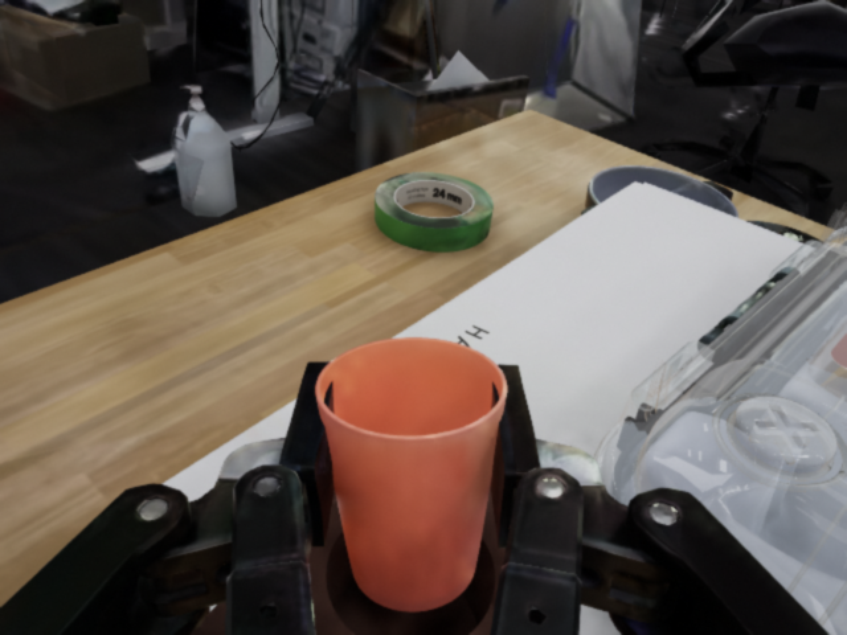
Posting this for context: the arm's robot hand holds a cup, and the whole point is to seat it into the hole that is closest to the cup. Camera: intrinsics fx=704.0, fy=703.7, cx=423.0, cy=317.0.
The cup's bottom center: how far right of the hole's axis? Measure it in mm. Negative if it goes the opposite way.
0.6

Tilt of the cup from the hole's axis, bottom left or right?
right

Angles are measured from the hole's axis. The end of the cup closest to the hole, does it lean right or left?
It leans right.

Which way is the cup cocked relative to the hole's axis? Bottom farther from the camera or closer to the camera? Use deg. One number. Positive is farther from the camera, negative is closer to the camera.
-11

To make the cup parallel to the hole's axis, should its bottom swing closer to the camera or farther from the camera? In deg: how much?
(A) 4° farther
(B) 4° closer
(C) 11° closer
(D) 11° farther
D

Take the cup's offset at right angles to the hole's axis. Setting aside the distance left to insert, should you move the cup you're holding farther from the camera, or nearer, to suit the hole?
Farther

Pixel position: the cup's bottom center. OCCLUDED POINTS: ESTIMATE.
(414, 565)

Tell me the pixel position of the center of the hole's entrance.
(411, 570)

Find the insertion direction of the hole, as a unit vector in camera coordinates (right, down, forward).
[-0.08, 0.79, 0.61]

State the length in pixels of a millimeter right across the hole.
4.0

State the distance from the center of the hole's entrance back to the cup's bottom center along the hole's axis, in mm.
3.5 mm

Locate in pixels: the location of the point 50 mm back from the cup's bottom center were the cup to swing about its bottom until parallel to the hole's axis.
(433, 421)

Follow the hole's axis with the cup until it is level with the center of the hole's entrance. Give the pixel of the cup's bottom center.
(413, 573)

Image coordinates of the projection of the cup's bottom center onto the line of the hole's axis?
(412, 562)
